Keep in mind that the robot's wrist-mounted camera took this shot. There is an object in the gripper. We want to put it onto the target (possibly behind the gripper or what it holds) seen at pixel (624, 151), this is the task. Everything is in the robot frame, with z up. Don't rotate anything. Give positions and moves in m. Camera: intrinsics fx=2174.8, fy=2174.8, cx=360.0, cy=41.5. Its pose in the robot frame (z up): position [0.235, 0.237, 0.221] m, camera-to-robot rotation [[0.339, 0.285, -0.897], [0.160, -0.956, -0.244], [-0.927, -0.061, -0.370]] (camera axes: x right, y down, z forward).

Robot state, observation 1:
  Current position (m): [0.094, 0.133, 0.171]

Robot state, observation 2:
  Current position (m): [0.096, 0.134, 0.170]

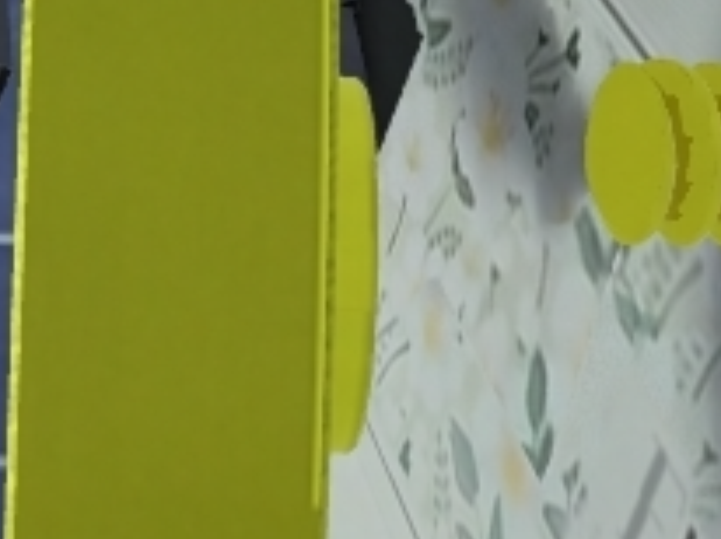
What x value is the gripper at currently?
0.096 m
